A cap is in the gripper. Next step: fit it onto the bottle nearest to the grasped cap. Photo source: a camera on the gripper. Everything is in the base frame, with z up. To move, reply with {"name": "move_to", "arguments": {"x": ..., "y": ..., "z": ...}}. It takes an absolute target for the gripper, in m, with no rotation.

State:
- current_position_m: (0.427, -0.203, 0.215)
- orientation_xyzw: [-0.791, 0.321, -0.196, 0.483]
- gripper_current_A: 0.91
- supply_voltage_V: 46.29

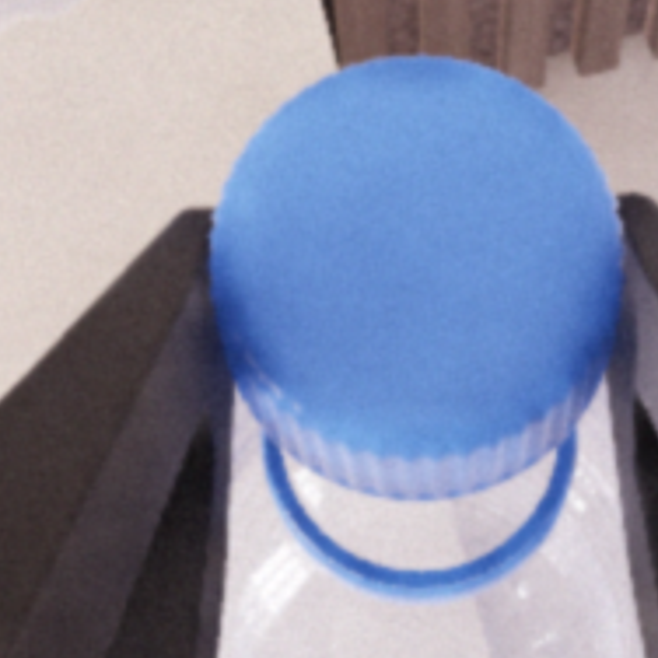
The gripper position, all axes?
(0.427, -0.203, 0.215)
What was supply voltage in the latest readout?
46.29 V
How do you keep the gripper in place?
{"name": "move_to", "arguments": {"x": 0.427, "y": -0.203, "z": 0.215}}
